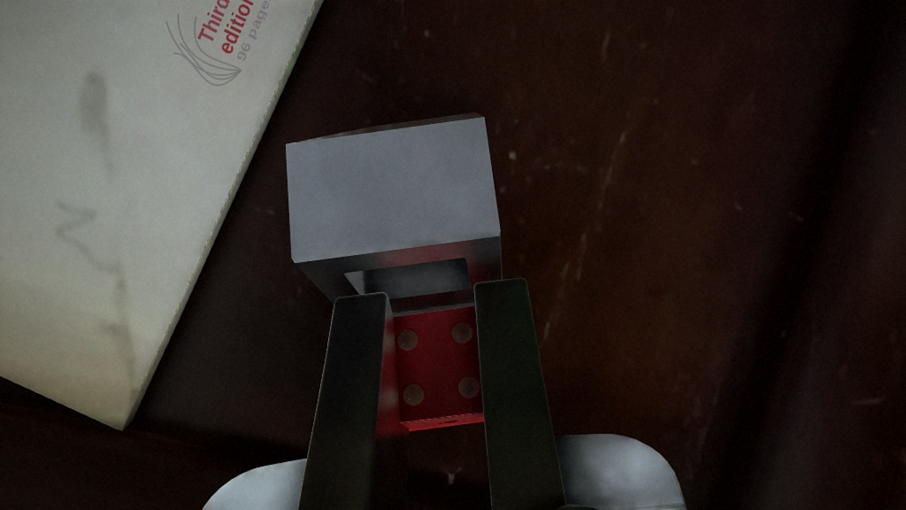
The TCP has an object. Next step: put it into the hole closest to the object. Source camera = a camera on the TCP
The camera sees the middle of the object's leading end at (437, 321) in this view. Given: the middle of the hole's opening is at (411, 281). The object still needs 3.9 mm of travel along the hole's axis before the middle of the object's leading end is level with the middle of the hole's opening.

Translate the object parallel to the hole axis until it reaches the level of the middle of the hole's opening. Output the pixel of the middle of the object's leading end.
(434, 296)
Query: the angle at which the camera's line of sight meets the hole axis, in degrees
74 deg
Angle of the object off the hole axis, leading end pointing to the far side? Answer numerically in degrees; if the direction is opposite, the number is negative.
0
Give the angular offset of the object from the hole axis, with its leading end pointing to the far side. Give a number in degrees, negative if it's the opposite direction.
0
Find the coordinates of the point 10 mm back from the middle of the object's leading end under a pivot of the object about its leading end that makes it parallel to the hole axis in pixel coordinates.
(444, 388)
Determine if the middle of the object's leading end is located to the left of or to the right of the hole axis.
Right
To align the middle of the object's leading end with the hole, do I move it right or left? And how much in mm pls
Left, 3 mm
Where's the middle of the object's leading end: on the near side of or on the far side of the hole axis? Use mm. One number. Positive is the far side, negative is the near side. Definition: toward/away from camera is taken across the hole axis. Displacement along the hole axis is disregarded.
9
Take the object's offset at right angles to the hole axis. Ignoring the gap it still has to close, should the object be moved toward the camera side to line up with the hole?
Yes
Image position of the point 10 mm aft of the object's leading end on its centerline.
(444, 388)
